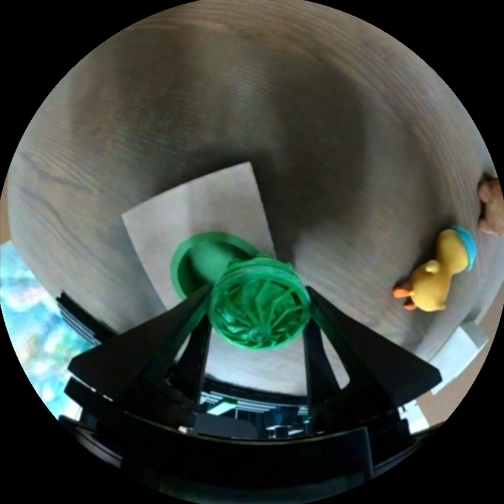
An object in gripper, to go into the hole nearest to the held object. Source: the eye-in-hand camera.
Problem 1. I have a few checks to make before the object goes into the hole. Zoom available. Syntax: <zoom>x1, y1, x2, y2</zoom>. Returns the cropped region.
<zoom>70, 110, 360, 400</zoom>
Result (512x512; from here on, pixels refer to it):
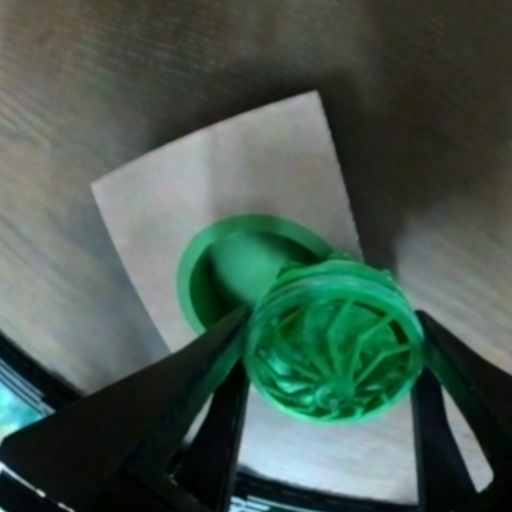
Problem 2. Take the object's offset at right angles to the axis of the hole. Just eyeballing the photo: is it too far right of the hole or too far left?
It's too far right.
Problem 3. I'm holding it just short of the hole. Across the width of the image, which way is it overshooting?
To the right.
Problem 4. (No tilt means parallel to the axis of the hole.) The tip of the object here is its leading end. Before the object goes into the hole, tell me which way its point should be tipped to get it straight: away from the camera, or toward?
Toward
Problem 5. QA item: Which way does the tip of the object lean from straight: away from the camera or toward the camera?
The tip leans 3° away from the camera.
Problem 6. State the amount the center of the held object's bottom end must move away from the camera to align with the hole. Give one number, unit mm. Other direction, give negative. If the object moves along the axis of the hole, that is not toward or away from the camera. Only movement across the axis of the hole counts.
-0.4
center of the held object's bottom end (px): (333, 320)
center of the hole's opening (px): (260, 303)
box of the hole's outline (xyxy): [189, 230, 338, 360]
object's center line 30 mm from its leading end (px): (333, 383)
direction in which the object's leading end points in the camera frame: [0.03, -0.33, 0.94]
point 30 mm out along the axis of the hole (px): (238, 364)
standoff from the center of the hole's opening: 1.9 mm
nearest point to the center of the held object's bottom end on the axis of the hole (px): (259, 306)
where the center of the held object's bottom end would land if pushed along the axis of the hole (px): (332, 317)
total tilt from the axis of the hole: 3°
